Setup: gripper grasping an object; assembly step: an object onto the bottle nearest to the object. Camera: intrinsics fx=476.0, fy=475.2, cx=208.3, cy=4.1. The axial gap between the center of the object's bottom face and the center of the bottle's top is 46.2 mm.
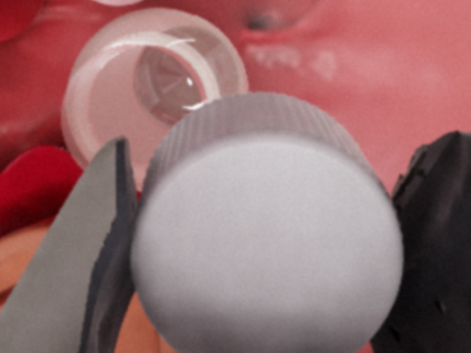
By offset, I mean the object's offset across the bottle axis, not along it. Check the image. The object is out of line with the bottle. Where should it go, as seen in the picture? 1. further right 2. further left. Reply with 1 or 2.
2
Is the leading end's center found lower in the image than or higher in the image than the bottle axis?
Lower
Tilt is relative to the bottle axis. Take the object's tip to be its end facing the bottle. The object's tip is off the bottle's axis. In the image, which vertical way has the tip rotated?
Up
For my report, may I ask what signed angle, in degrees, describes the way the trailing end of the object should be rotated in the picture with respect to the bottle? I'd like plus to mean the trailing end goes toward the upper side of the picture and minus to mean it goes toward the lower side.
+13.0°
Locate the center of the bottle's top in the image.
(143, 107)
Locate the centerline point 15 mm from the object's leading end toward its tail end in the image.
(265, 254)
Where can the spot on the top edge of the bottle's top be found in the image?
(144, 34)
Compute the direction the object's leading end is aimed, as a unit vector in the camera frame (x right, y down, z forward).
[0.01, -0.13, 0.99]
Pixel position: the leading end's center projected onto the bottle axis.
(100, 137)
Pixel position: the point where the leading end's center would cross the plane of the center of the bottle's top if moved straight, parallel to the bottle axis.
(246, 149)
